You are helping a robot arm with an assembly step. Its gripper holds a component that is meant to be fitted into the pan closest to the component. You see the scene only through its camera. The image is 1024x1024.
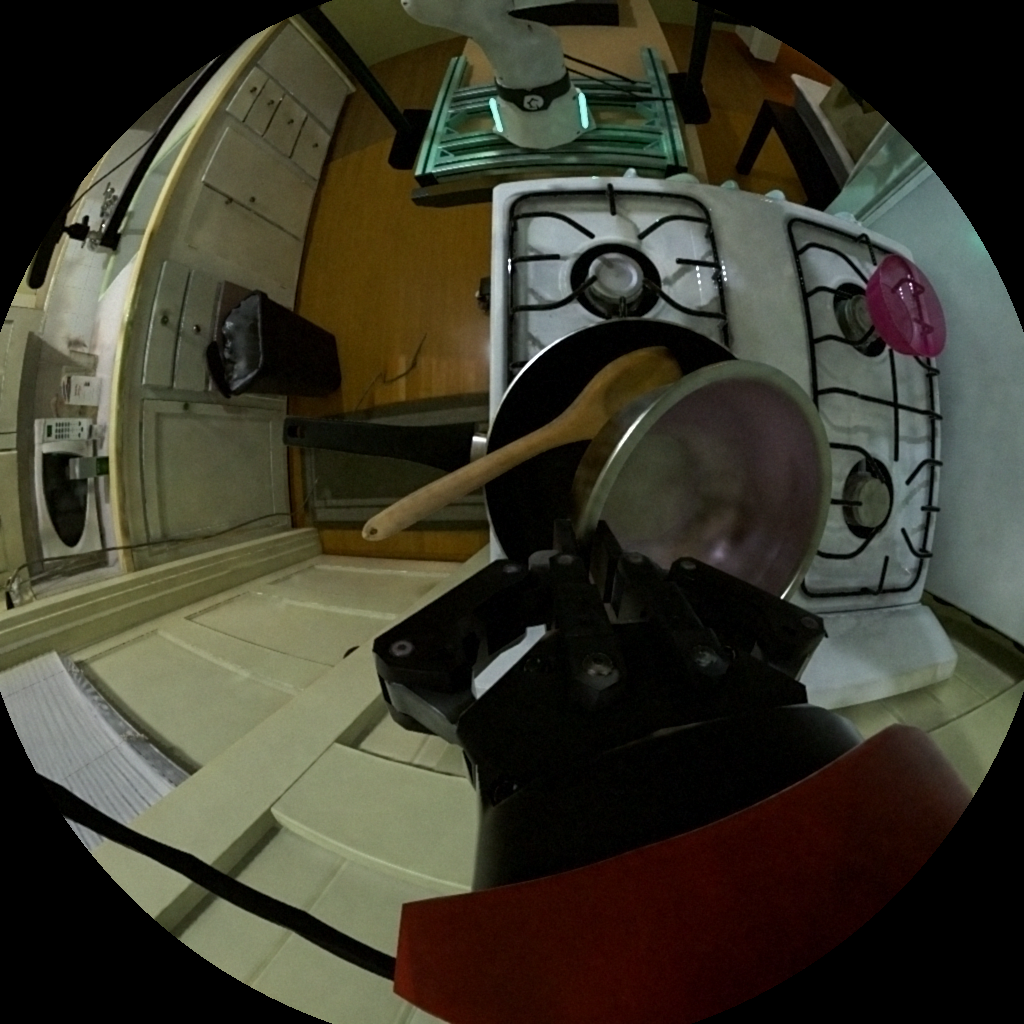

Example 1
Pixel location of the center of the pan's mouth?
(646,480)
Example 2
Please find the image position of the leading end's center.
(650,489)
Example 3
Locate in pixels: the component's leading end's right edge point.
(699,484)
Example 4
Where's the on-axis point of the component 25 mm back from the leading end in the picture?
(669,500)
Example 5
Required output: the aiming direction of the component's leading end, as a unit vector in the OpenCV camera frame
[-0.18, -0.35, 0.92]
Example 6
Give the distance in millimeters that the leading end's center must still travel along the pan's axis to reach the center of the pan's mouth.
Can't tell exactly when looking along the axis: about 14 to 45 mm. A side view would settle it.
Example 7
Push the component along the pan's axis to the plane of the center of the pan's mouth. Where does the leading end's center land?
(643,485)
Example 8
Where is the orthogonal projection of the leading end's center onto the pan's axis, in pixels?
(654,483)
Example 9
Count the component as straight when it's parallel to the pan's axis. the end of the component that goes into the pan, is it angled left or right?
left
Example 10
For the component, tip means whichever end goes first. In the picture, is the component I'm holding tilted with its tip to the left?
Yes
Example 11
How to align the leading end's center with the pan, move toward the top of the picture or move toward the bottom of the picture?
up
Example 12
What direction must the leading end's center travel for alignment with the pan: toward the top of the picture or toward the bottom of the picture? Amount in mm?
4.0 mm up
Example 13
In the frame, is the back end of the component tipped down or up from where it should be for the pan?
down
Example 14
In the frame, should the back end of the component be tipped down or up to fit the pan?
up
